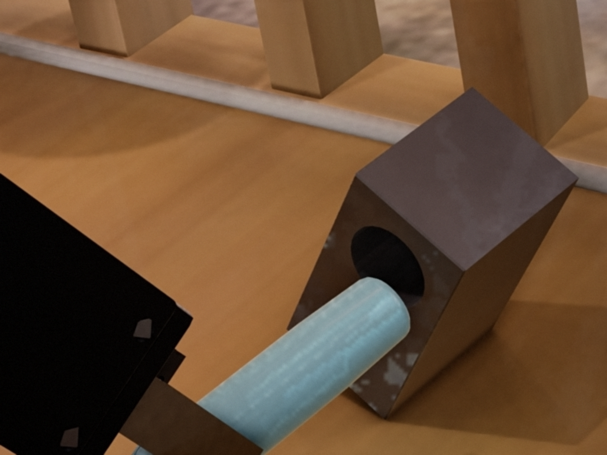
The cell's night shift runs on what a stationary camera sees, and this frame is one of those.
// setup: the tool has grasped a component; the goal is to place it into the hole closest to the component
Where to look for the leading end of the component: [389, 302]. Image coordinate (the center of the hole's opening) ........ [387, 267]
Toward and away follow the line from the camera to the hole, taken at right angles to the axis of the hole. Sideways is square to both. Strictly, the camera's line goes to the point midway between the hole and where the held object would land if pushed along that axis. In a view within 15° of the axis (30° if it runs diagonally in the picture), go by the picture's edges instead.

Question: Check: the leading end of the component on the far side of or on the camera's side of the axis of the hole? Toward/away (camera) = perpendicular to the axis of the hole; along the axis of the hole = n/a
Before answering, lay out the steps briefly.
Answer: Leading end at [389, 302], hole at [387, 267]
Gap along the axis ≈ 16.1 mm
Pushed straight in, it lands at [426, 273]
Its miss has a component of 26.8 px towards the camera
Scale that way ≈ 2.18 px/mm
Offset = 26.8 / 2.18 = 12.3 mm
=> camera's side
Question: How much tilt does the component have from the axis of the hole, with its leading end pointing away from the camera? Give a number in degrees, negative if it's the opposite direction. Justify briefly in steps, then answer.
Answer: If it were straight, the component would be seen about 54° from end-on
It's seen about 66° from end-on
Its back end leans 66 - 54 = 12° away from the camera, so its leading end points towards the camera
=> -12
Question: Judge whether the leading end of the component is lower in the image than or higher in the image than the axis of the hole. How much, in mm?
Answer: 8.0 mm lower
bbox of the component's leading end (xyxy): [365, 274, 413, 330]
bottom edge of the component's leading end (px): [411, 329]
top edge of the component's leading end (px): [368, 275]
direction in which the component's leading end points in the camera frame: [0.73, -0.55, 0.41]
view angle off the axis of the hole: 53 degrees
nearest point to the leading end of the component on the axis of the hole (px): [350, 296]
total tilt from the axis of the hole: 12 degrees
